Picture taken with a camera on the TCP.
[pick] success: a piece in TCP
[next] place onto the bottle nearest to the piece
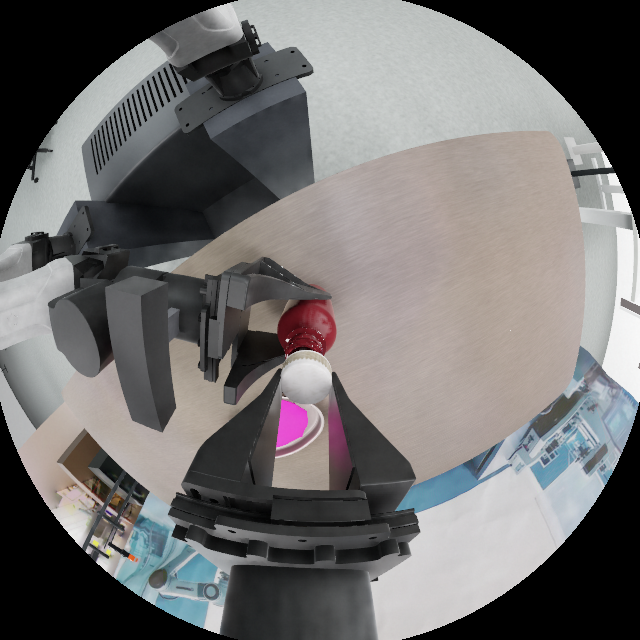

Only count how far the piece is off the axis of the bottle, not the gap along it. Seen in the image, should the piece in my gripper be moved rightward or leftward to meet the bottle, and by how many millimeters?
Leftward, 3 mm
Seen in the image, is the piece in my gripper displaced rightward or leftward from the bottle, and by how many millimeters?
Rightward, 3 mm
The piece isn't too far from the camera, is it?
No, it isn't.
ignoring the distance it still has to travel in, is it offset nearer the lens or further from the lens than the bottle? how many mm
nearer the lens, 4 mm
